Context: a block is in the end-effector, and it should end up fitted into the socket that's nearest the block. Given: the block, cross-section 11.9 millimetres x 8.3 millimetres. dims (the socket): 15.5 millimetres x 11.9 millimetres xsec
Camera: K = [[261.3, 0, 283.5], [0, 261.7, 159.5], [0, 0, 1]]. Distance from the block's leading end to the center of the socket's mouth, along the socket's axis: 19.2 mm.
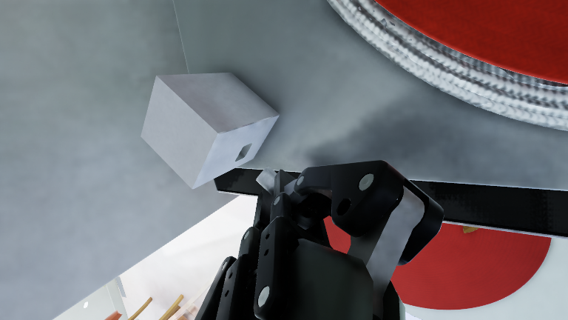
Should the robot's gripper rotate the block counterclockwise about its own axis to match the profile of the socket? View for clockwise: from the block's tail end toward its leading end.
yes

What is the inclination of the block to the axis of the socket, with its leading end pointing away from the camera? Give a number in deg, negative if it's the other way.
-1
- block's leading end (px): [262, 172]
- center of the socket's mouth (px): [243, 152]
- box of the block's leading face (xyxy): [254, 165, 269, 180]
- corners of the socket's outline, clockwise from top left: [243, 146], [253, 142], [244, 157], [234, 162]
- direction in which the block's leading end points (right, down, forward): [-0.73, -0.67, 0.17]
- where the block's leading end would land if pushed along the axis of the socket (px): [242, 154]
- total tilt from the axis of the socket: 2°
